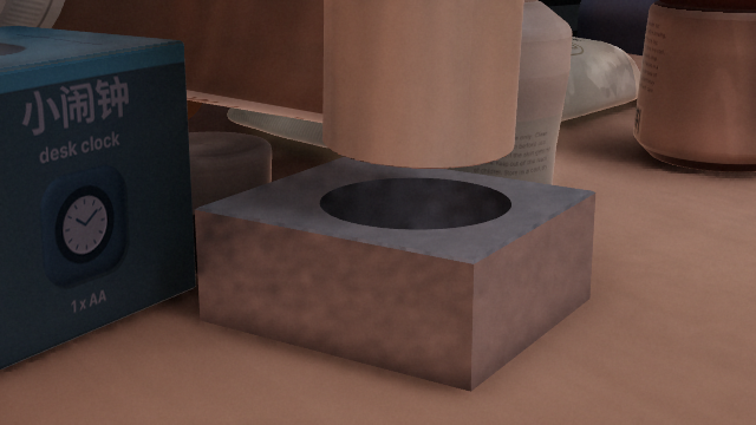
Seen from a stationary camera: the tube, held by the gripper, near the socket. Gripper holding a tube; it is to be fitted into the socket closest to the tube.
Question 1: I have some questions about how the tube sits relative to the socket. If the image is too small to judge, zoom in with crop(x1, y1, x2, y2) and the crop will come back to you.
crop(250, 0, 580, 330)
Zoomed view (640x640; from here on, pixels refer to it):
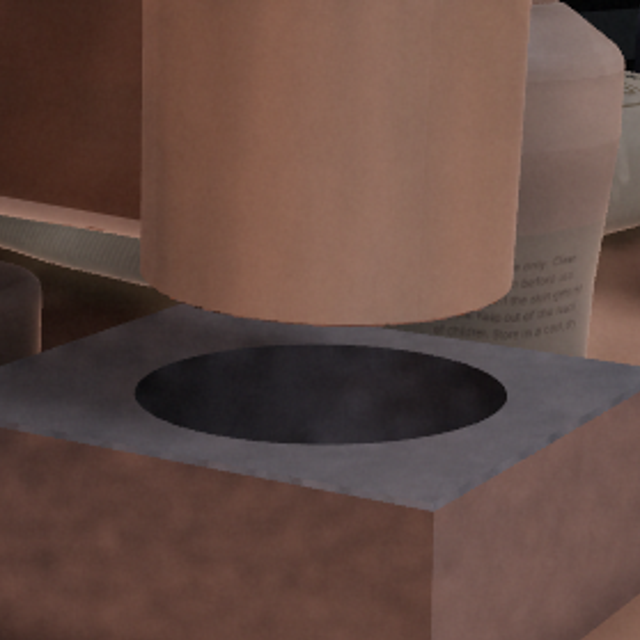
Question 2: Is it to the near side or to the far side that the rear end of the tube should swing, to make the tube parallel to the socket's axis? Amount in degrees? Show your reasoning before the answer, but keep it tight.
If it were straight, the tube would be seen about 77° from end-on
It's seen about 75° from end-on
Its rear end leans 77 - 75 = 2° to the near side, so its leading end points to the far side
Answer: Far side, 2°
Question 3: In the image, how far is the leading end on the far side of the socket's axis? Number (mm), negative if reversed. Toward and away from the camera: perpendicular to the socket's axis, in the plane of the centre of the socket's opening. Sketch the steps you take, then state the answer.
Leading end at (325, 273), socket at (320, 390)
Gap along the axis ≈ 14.9 mm
Pushed straight in, it lands at (324, 391)
Its miss has a component of 1.5 px to the near side
Scale that way ≈ 2.19 px/mm
Offset = 1.5 / 2.19 = 0.7 mm
Answer: -0.7
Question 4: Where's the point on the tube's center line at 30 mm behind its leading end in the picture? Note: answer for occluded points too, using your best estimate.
(335, 25)
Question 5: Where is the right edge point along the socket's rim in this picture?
(506, 391)
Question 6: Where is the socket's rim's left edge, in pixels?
(134, 388)
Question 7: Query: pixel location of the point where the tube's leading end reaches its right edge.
(511, 280)
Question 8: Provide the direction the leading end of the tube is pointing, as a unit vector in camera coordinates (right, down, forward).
[-0.03, 0.95, 0.33]
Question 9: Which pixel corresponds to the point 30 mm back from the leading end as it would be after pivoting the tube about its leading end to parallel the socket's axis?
(328, 24)
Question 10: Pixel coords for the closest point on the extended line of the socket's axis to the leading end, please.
(321, 272)
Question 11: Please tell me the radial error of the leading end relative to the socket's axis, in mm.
0.9 mm
